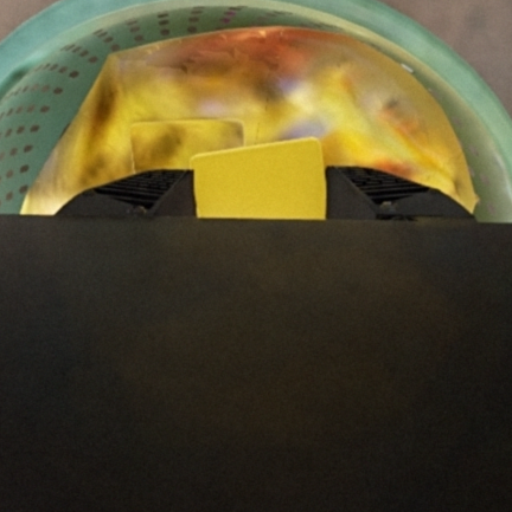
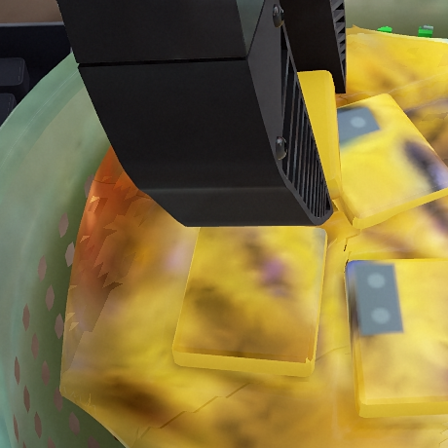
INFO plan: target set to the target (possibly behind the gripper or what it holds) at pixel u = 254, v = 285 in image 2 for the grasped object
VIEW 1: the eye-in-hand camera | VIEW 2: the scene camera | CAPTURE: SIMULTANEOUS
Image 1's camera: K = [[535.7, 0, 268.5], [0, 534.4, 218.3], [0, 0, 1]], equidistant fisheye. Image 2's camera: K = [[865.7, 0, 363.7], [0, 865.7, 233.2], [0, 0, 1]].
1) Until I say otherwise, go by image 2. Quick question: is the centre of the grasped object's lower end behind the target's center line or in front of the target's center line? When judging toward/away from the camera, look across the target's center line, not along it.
behind
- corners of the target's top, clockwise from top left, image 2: x=201, y=214, x=328, y=226, x=314, y=364, x=169, y=352
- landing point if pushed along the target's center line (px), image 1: x=262, y=170
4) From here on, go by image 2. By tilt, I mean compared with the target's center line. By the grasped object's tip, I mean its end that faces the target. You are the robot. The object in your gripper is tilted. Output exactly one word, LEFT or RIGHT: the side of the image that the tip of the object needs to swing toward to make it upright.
LEFT
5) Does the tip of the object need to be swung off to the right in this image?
No.
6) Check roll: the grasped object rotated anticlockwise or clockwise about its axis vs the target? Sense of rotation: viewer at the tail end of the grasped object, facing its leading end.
anticlockwise
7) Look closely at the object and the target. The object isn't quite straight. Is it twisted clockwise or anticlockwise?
anticlockwise
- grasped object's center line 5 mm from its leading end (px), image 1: x=261, y=198
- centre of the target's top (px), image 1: x=187, y=168
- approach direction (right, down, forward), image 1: [0.00, -0.48, 0.88]
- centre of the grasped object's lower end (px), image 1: x=261, y=195
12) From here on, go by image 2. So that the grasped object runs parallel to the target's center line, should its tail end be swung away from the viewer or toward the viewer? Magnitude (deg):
toward, 2 degrees
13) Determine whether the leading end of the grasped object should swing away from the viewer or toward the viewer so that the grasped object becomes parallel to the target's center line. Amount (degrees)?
away, 2 degrees
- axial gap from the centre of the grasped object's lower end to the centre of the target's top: 19.1 mm
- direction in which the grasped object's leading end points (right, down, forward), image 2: [0.17, 0.63, 0.76]
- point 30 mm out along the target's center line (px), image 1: x=174, y=208
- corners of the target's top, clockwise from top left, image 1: x=127, y=128, x=243, y=123, x=246, y=207, x=138, y=210
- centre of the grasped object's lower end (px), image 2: x=273, y=150
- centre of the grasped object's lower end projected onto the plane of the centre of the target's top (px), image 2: x=273, y=202
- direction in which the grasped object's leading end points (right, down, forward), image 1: [0.00, -0.25, 0.97]
